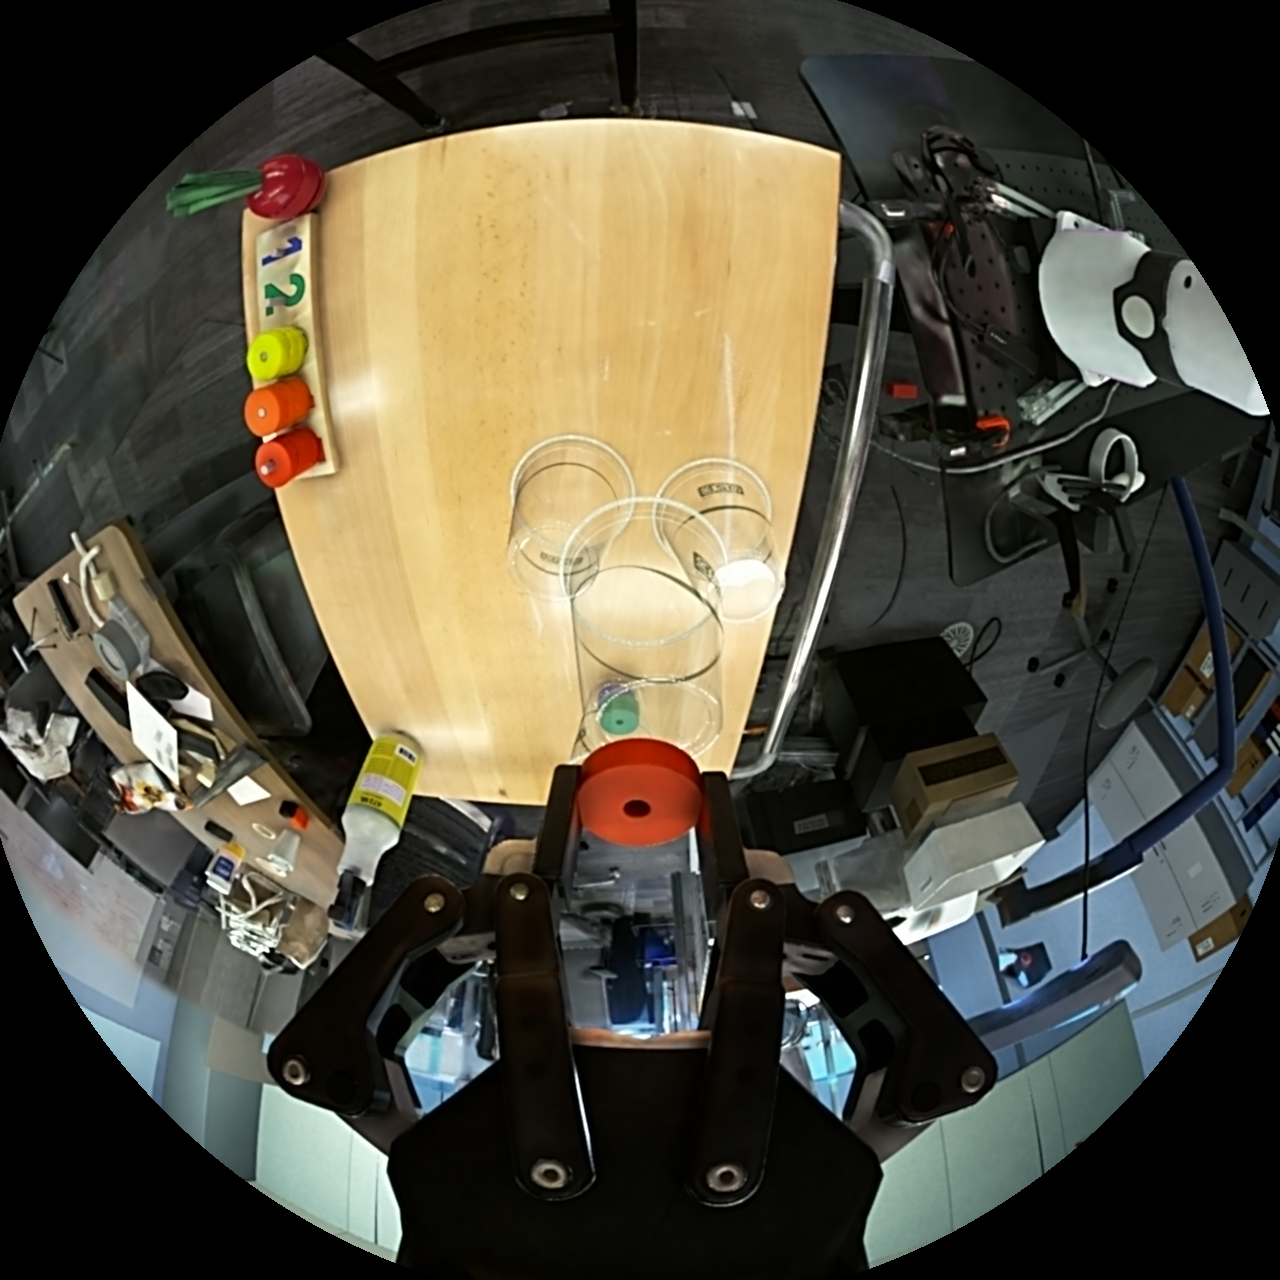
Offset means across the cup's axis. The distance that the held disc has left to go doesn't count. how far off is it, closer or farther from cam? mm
closer, 12.1 mm
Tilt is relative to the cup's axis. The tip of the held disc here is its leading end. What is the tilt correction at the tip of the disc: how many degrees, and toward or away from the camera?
9° toward the camera
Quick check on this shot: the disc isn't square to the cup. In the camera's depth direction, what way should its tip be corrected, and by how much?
Toward the camera, 9°
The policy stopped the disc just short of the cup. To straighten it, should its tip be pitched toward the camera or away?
Its tip should be pitched toward the camera.
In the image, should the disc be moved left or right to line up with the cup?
Right
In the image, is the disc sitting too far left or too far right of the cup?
Left
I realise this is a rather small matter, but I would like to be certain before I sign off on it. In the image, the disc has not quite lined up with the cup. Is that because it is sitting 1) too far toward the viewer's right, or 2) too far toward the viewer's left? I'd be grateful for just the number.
2
